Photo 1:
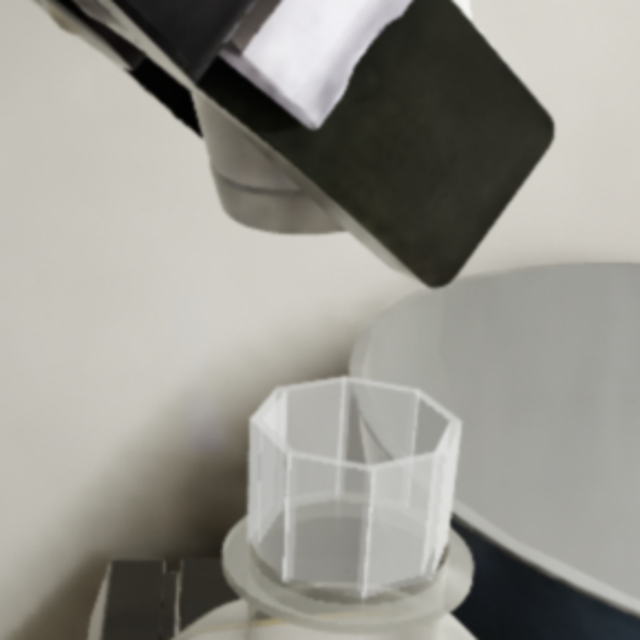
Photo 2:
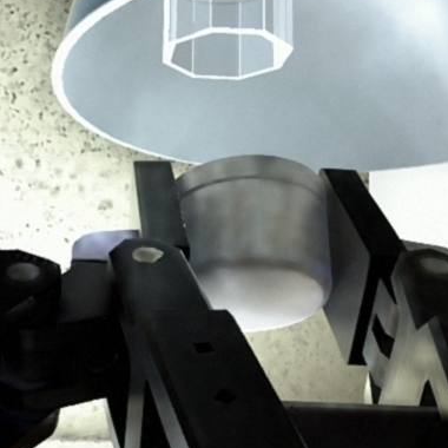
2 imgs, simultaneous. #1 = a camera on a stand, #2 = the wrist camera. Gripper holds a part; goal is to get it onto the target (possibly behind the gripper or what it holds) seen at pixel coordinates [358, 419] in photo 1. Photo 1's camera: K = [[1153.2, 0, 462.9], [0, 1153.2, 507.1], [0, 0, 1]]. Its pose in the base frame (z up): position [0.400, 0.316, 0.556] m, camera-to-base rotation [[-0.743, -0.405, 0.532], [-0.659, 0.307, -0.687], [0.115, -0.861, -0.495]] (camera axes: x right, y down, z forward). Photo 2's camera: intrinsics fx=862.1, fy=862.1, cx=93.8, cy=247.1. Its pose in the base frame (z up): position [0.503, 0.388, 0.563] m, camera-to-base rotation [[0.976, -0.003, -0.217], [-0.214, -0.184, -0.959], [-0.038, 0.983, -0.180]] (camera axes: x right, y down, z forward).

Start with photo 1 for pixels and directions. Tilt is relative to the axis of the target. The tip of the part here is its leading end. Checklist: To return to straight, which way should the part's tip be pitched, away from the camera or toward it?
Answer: The tip should be pitched 10° toward the camera.
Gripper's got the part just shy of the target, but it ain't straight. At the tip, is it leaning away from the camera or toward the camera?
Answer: Away
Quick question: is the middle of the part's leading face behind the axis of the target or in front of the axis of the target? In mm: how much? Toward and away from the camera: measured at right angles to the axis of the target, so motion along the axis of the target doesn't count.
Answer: 2.6 mm behind
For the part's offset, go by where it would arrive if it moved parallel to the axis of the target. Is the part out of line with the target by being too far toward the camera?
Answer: No
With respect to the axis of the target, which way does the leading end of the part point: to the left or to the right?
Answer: right
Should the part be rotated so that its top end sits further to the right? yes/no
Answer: yes
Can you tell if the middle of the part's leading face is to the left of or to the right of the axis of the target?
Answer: left
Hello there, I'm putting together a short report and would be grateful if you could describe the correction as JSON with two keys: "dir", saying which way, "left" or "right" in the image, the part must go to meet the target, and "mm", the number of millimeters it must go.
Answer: {"dir": "right", "mm": 2.4}
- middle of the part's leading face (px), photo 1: (356,168)
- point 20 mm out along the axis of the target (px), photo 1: (370,264)
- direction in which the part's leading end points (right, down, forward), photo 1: [0.16, 0.74, 0.65]
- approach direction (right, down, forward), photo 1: [-0.11, 0.86, 0.50]
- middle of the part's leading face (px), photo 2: (242,200)
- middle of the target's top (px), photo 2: (225,56)
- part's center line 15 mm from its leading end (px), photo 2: (247,268)
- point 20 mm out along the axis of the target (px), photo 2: (224,151)
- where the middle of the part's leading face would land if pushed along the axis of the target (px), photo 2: (243,55)
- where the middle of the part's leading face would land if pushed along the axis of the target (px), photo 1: (339,409)
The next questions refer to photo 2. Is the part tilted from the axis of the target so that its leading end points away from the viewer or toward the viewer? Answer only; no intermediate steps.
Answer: away
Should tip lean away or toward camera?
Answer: toward
